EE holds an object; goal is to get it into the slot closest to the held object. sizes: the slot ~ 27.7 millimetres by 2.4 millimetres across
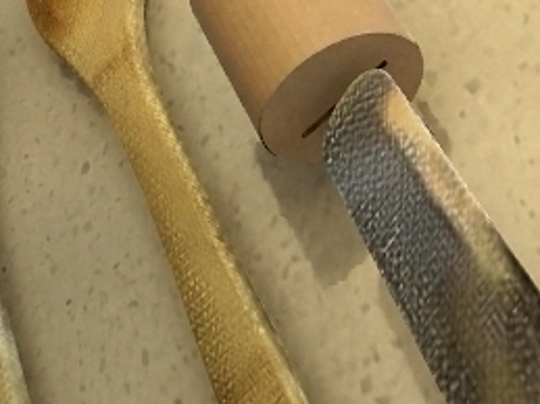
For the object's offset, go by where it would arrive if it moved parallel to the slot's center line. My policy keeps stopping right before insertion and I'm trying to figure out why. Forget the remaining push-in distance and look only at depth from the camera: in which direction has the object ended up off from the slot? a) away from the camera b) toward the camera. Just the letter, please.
b
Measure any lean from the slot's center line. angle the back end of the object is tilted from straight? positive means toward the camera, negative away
+19°
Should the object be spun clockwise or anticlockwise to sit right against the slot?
clockwise
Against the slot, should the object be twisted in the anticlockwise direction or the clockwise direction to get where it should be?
clockwise
